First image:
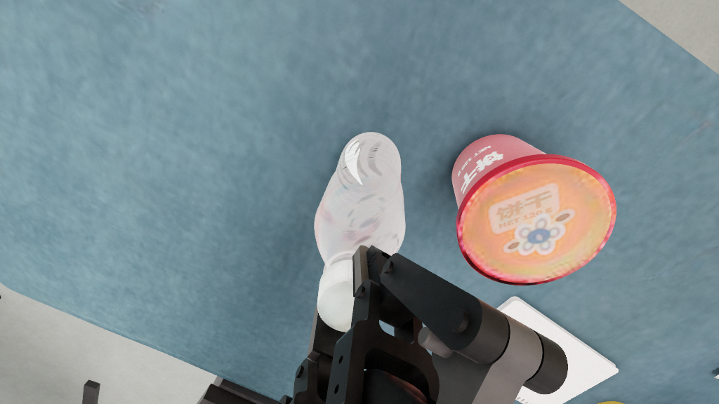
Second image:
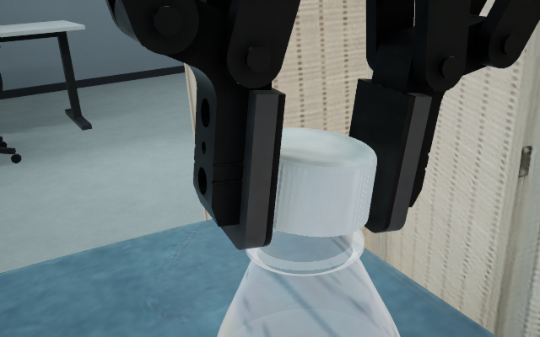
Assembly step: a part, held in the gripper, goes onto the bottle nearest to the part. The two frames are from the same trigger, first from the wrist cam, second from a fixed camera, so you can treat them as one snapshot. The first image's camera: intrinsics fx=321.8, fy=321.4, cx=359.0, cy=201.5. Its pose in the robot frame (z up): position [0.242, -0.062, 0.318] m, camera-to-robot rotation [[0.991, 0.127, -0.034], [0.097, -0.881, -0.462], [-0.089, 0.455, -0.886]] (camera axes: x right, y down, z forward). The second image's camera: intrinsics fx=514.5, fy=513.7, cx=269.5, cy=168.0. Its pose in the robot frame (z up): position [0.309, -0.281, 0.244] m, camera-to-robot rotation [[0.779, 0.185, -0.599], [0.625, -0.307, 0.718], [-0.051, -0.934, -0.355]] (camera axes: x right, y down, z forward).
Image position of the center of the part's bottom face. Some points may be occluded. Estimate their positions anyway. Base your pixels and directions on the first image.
(350, 285)

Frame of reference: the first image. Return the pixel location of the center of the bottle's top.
(351, 276)

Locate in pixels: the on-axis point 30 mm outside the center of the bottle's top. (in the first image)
(344, 317)

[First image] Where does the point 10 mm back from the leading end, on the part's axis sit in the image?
(350, 297)

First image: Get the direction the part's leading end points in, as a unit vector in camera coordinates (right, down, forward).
[-0.03, -0.37, 0.93]

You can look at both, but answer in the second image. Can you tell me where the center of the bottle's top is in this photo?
(304, 236)

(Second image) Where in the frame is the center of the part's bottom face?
(305, 208)

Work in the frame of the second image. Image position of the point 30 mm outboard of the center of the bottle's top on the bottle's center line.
(300, 129)

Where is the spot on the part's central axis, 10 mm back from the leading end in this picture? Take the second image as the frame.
(310, 173)

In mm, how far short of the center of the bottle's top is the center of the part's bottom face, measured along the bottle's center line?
8.3 mm

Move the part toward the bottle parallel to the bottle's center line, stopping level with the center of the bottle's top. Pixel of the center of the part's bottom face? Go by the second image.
(306, 236)

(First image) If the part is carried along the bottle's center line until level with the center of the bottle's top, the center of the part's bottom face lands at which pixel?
(351, 275)

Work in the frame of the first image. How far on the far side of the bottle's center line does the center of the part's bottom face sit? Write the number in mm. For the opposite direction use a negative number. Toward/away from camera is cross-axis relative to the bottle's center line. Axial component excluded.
-0.5

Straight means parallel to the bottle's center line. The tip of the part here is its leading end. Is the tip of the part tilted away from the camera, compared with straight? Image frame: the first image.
Yes

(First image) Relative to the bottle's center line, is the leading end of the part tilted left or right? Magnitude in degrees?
6° left
